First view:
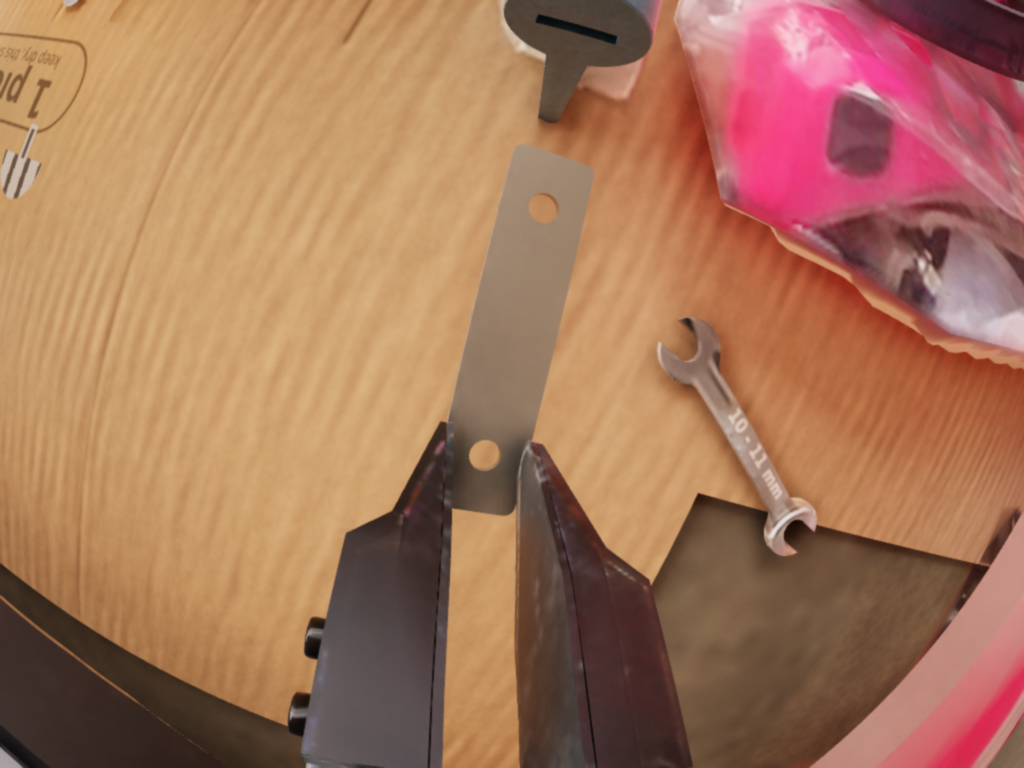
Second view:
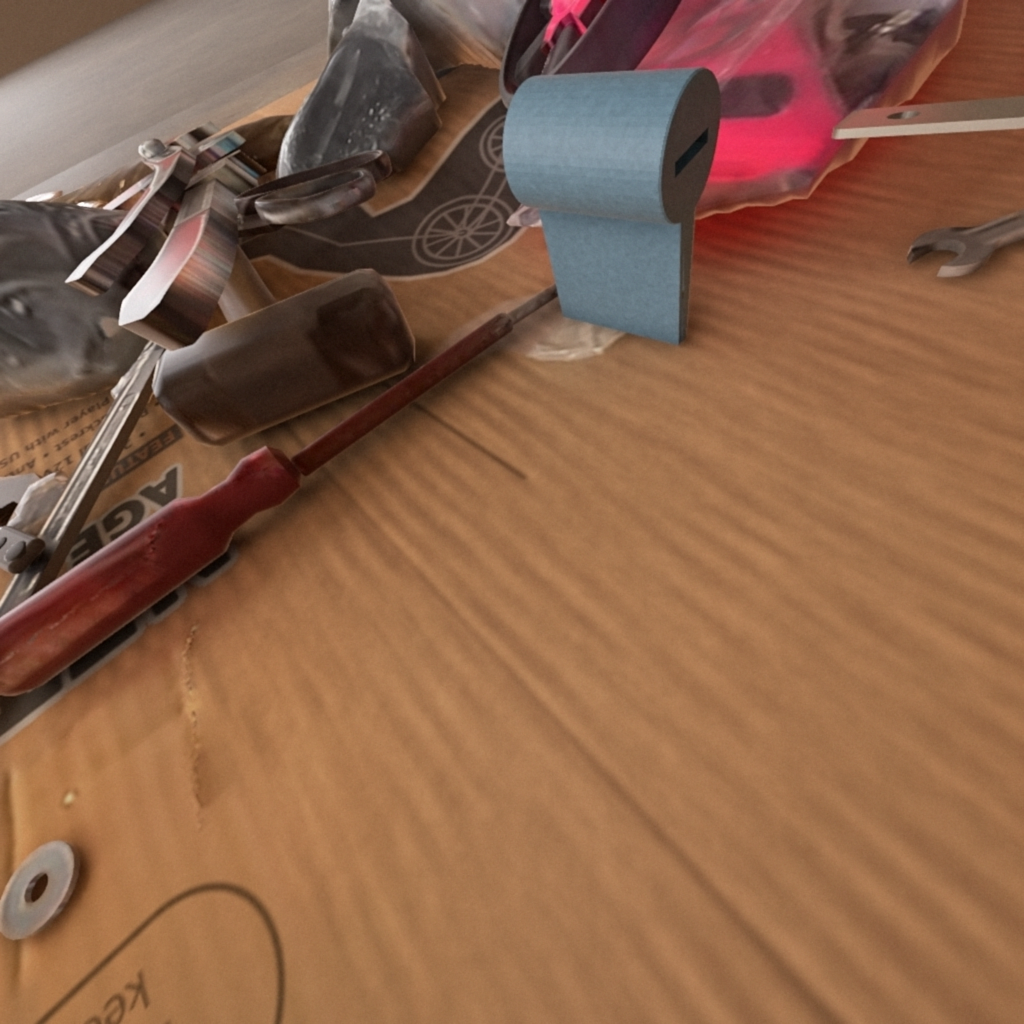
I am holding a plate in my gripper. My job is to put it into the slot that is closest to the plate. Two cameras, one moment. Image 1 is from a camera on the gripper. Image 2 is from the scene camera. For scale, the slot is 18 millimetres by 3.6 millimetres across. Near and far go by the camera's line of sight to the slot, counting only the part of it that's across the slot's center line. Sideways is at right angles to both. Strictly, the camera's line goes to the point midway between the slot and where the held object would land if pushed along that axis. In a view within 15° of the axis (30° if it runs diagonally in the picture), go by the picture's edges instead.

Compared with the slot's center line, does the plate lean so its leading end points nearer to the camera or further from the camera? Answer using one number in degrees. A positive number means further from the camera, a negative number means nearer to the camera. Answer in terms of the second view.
1
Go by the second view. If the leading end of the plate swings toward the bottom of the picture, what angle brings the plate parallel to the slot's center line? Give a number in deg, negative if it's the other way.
-4
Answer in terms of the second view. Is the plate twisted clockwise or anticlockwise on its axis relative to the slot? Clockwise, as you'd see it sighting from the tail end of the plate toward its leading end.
Clockwise
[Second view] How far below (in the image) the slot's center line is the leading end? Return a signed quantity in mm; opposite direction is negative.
-5.8
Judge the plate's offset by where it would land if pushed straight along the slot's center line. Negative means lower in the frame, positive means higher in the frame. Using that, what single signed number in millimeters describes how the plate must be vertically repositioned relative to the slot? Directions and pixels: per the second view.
-5.8 mm
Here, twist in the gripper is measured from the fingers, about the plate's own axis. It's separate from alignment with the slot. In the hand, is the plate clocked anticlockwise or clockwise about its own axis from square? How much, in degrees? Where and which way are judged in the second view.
Clockwise, 4°
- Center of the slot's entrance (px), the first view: [576, 28]
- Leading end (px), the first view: [555, 155]
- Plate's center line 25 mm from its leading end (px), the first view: [525, 282]
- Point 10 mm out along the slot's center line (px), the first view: [566, 64]
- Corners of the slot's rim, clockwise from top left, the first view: [536, 13], [619, 36], [615, 44], [535, 22]
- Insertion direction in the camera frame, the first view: [0.25, -0.96, -0.14]
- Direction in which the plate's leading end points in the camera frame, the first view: [0.23, -0.97, -0.07]
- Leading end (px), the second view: [841, 124]
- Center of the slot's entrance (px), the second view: [691, 152]
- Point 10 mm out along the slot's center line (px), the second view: [730, 153]
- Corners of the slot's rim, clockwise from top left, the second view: [708, 126], [707, 142], [674, 178], [675, 162]
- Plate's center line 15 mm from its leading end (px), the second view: [925, 118]
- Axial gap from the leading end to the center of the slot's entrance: 32.9 mm
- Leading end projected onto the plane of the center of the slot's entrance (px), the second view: [697, 123]
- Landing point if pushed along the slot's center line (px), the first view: [592, 19]
